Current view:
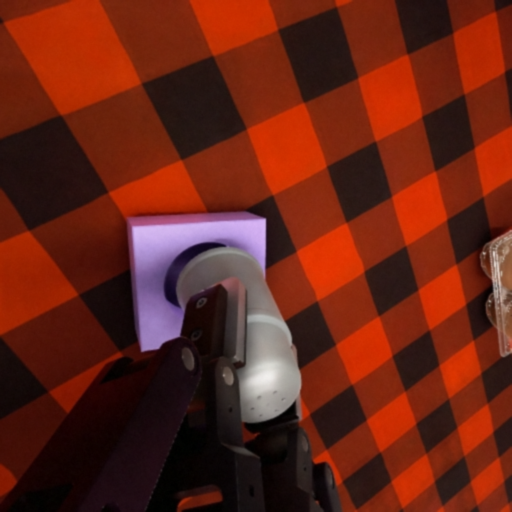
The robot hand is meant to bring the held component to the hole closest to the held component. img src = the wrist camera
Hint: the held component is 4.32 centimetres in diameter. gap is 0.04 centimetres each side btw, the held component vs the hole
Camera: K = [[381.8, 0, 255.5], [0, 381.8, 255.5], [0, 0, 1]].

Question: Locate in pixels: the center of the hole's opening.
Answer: (207, 284)
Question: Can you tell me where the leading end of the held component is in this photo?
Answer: (220, 284)
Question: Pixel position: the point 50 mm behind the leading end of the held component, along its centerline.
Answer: (248, 356)
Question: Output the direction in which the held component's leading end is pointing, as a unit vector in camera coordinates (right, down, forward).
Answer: [-0.29, -0.49, 0.82]
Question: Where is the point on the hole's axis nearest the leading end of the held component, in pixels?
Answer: (212, 289)
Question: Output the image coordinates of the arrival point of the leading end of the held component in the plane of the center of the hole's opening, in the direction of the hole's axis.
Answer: (215, 279)
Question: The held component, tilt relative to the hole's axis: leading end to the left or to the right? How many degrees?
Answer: right, 5°
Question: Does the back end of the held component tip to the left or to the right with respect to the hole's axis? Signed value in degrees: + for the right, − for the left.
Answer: -5
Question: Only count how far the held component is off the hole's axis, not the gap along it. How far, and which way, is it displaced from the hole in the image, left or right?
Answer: 4.3 mm right
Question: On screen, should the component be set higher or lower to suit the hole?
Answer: lower
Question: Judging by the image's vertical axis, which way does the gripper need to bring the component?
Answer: Down
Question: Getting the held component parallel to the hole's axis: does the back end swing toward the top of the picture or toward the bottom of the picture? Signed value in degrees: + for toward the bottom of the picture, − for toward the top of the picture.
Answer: -16
